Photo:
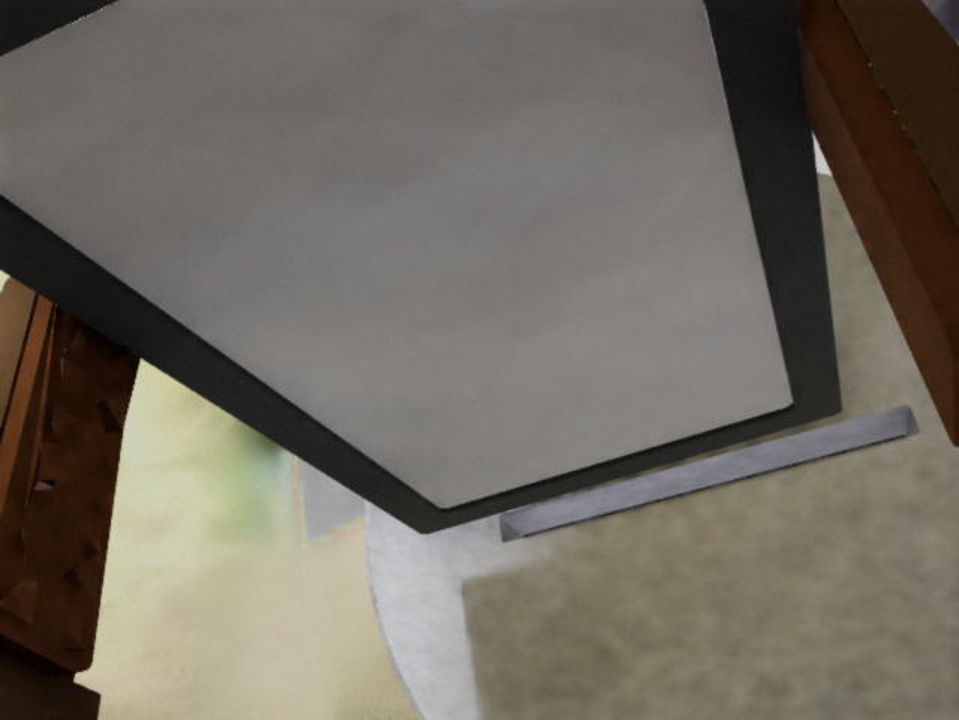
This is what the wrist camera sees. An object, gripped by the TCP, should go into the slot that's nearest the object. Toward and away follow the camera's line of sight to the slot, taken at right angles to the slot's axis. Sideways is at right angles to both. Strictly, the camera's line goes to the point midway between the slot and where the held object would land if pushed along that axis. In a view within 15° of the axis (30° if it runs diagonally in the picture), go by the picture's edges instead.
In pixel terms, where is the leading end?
(619, 469)
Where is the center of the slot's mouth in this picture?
(697, 476)
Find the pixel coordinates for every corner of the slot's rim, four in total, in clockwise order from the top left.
(497, 515), (908, 403), (920, 433), (502, 543)
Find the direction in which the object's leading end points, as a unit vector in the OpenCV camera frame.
[0.35, 0.40, 0.85]
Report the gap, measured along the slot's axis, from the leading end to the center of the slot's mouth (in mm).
14.5
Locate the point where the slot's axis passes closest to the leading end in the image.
(682, 447)
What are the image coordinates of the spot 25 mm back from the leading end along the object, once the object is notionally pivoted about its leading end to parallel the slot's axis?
(577, 410)
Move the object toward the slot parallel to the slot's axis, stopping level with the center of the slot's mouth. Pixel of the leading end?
(639, 496)
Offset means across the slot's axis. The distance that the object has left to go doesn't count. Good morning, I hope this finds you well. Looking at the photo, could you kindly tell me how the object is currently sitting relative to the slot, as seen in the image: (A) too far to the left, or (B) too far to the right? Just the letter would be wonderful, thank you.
A
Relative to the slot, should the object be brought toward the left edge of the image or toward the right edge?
It should be brought toward the right edge.
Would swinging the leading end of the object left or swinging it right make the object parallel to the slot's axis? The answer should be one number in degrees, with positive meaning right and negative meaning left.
0
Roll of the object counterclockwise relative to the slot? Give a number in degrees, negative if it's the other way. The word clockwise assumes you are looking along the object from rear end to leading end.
1
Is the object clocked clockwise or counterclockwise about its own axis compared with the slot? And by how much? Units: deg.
1° counterclockwise
